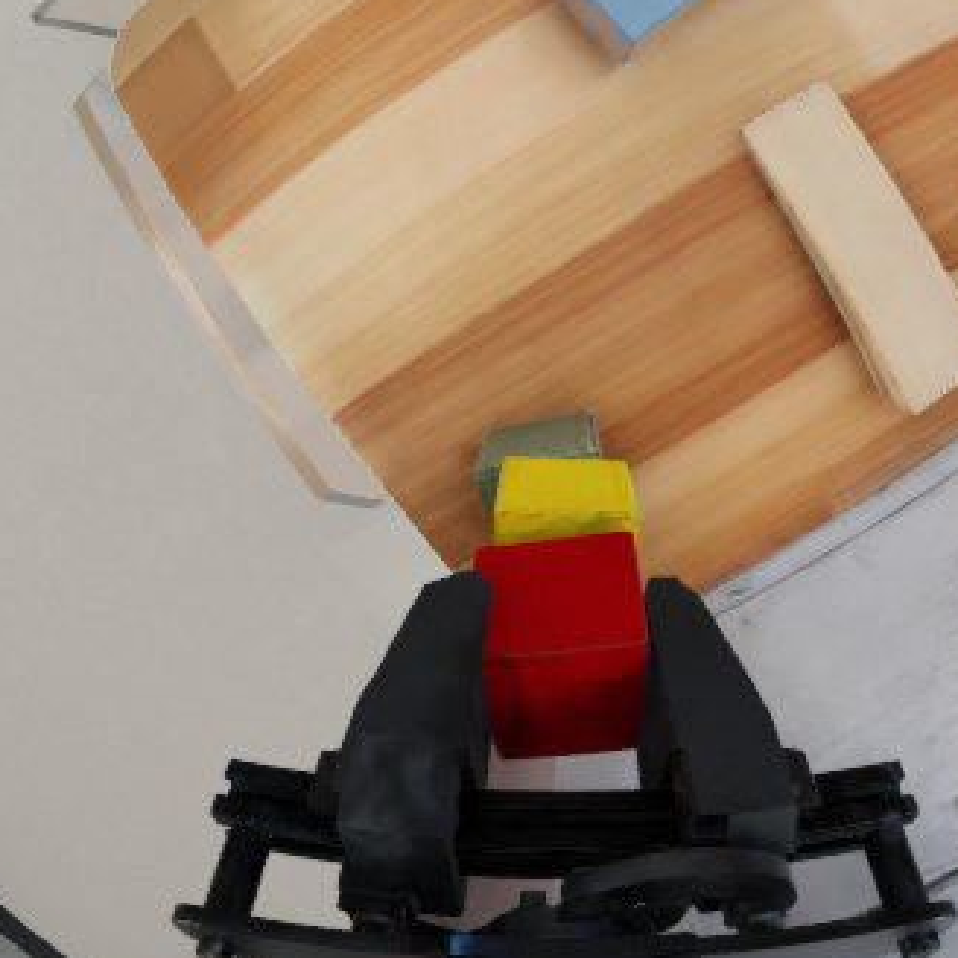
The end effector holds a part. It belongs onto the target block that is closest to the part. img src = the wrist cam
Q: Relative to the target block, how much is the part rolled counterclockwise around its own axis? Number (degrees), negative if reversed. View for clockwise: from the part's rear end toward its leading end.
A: 11
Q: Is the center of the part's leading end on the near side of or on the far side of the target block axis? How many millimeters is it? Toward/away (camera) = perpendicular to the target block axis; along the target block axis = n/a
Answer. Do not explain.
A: 0 mm
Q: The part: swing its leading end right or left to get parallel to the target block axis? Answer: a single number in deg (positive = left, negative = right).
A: 0
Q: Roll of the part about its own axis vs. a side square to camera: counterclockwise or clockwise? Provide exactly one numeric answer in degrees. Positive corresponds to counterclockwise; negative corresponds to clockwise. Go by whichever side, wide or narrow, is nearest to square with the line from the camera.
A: 8
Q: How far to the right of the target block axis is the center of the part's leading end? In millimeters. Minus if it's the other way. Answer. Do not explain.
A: 0
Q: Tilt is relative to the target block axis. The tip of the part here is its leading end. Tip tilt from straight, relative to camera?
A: 8° toward the camera.
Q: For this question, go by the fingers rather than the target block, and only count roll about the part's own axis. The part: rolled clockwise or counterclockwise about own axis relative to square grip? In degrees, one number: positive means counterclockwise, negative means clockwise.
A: 10
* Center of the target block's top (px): [564, 576]
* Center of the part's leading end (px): [563, 594]
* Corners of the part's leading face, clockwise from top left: [474, 547], [632, 528], [644, 633], [504, 649]
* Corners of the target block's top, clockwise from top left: [492, 510], [641, 515], [629, 634], [493, 630]
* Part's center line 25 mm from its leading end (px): [565, 691]
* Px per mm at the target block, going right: 4.9
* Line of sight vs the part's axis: 42 degrees
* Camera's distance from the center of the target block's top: 13.8 cm
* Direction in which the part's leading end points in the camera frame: [-0.02, -0.42, 0.91]
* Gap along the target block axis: 6 mm
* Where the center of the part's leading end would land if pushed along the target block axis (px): [563, 577]
